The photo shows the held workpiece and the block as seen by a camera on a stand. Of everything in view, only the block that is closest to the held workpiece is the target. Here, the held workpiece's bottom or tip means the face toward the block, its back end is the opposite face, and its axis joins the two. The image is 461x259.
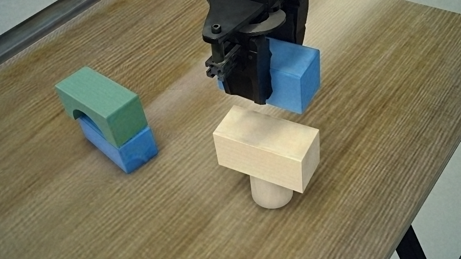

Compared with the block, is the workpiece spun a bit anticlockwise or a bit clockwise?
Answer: clockwise
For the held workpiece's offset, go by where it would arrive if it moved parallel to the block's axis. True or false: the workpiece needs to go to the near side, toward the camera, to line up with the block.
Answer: True
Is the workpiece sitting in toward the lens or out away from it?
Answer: out
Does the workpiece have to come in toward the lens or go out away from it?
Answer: in
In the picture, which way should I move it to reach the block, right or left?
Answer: left
